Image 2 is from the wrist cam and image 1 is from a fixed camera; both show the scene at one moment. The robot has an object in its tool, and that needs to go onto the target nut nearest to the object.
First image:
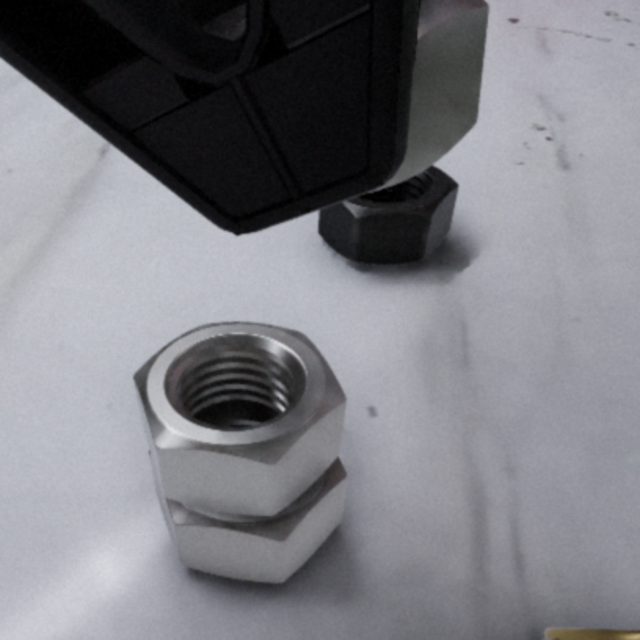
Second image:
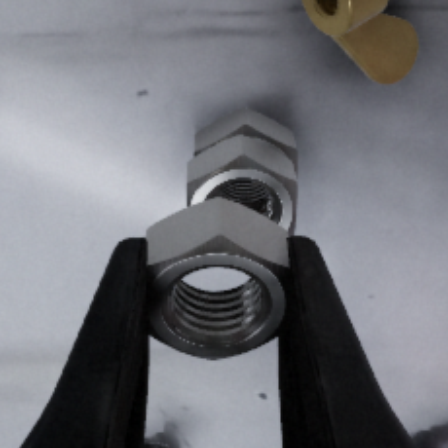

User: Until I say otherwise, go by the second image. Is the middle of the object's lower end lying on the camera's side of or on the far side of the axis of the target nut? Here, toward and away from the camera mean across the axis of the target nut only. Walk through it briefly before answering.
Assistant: The second image: leading end at [215, 255], target nut at [241, 213]
The first image: leading end at [323, 148], target nut at [235, 377]
Let g be the gap along the axis, d the offset away from the second image's camera, and s the offset to the right in the second image
s ≈ -5.3 mm
In the second image it looks 6.7 mm out along the axis: 0.53 g + 0.85 d + 0.03 s = 6.7
In the first image it looks 22.1 mm out along the axis: 0.74 g + 0.11 d - 0.67 s = 22.1
Solving: g = 26.3 mm, d = -8.3 mm
Final answer: camera's side
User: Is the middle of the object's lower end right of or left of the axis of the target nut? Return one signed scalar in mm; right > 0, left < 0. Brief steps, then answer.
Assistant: Leading end at [215, 255], target nut at [241, 213]
Gap along the axis ≈ 26.5 mm
Pushed straight on, it lands at [213, 179]
Its miss has a component of 25.4 px left
Scale that way ≈ 4.8 px/mm
Offset = 25.4 / 4.8 = 5.3 mm
Final answer: -5.3
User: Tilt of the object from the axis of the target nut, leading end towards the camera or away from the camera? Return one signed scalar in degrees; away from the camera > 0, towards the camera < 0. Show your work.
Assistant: If it were straight, the object would be seen about 35° from end-on
It's seen about 41° from end-on
Its tail end leans 41 - 35 = 6° away from the camera, so its leading end points towards the camera
Final answer: -6
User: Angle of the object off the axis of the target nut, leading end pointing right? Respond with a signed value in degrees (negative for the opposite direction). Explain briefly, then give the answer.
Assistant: Leading end at [215, 255]
10 mm back along its center line: [216, 297]
If it were straight, that would be at [216, 292]
The difference has a component of 0.8 px left
At about 6.32 px/mm, that's 0.8 / 6.32 = 0.1 mm
Its tail end leans asin(0.1 / 10) = 1° that way, so its leading end points right
Final answer: +1
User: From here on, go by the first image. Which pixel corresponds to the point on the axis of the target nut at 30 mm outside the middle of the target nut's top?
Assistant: [225, 138]
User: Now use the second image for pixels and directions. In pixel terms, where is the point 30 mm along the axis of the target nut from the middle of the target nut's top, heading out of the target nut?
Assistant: [249, 307]
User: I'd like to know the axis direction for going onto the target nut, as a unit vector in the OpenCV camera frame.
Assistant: [-0.06, -0.38, 0.92]
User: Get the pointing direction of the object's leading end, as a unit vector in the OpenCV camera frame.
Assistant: [-0.05, -0.47, 0.88]
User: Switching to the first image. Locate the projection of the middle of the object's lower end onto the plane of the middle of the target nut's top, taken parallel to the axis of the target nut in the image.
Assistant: [310, 353]
